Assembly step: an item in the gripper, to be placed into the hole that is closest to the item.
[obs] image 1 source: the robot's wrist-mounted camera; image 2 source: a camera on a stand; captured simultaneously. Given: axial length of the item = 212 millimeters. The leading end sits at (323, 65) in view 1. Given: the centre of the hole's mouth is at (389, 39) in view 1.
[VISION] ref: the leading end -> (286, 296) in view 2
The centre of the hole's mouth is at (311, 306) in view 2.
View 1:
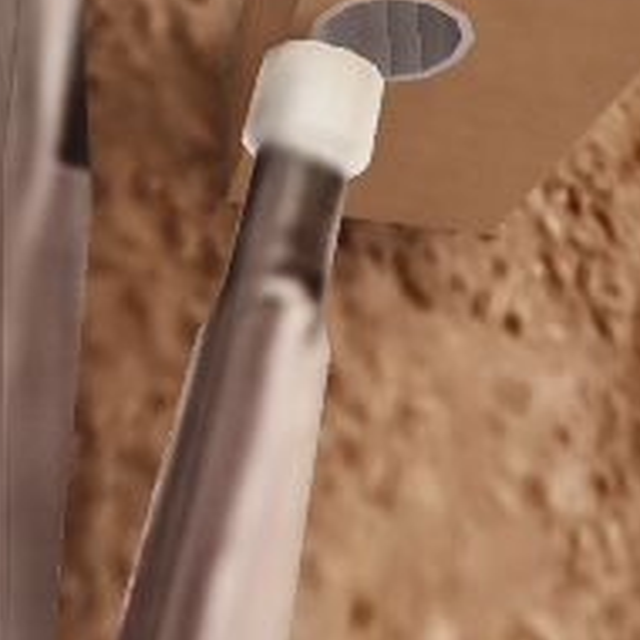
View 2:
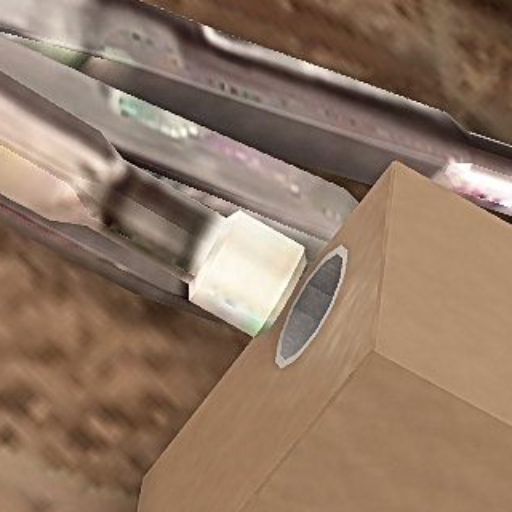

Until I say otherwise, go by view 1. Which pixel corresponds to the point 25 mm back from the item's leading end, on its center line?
(293, 203)

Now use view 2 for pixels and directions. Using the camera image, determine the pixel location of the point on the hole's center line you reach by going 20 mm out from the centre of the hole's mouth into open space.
(221, 257)

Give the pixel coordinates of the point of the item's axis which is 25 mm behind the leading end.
(173, 232)

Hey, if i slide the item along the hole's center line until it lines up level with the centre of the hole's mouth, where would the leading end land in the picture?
(296, 301)

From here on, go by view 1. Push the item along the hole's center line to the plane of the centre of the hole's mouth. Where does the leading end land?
(323, 54)

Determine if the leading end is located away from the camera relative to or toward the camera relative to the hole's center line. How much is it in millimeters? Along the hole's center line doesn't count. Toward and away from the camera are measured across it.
4.2 mm away

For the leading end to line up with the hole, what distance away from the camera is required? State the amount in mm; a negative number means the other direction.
-4.2

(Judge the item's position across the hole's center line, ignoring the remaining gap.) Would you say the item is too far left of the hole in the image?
Yes

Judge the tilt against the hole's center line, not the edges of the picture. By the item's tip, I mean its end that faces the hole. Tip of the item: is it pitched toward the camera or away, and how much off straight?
Toward, 3°

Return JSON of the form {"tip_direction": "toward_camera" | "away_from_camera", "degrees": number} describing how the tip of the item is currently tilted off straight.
{"tip_direction": "toward_camera", "degrees": 3}

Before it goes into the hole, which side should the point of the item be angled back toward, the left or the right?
It should be angled back toward the left.

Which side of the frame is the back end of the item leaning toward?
Left
